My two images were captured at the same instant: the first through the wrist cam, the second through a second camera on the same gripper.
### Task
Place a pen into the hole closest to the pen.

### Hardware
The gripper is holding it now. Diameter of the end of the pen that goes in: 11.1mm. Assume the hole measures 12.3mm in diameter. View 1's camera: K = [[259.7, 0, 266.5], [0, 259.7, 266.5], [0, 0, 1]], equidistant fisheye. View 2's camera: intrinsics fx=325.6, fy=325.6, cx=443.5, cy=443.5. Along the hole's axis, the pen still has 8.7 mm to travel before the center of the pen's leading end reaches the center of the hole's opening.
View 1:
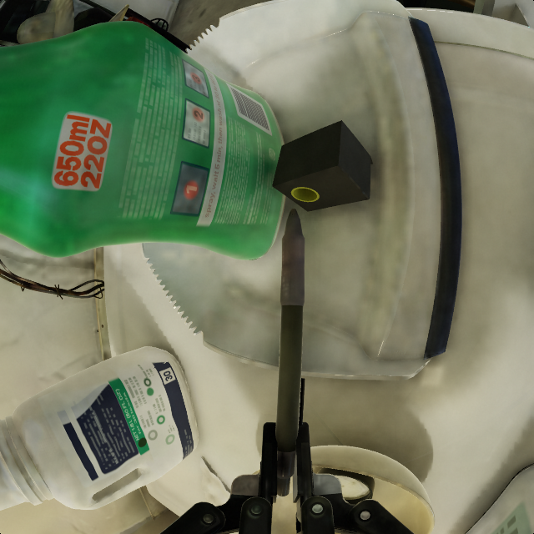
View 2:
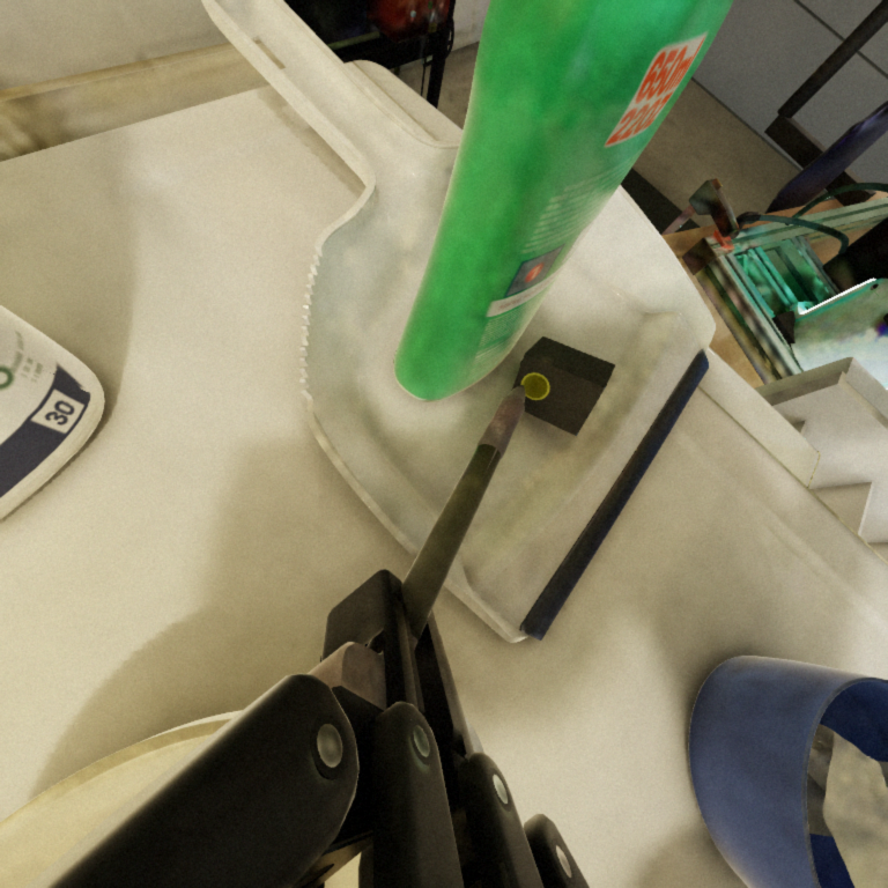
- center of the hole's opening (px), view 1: (305, 194)
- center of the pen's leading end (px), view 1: (293, 209)
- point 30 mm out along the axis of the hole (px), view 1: (295, 249)
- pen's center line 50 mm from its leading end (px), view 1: (292, 310)
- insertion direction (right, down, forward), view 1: [0.20, -0.95, 0.23]
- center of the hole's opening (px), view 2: (535, 386)
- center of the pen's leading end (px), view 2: (521, 387)
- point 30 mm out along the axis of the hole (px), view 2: (512, 414)
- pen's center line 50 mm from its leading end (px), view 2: (486, 457)
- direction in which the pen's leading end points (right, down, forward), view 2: [0.42, -0.64, 0.64]
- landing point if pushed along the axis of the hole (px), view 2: (528, 380)
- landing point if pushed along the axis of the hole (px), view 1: (296, 195)
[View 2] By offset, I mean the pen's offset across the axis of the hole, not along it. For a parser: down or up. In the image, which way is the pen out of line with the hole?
up
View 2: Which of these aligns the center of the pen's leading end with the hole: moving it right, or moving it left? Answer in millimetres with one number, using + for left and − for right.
-4.0
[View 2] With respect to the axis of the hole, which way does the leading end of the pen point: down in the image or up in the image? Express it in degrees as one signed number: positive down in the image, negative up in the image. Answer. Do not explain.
-7
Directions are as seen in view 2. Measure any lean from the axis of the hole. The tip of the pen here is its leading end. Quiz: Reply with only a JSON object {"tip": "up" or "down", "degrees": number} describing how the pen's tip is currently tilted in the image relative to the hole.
{"tip": "up", "degrees": 7}
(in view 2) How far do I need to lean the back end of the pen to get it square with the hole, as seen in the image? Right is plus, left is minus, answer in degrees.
-6°
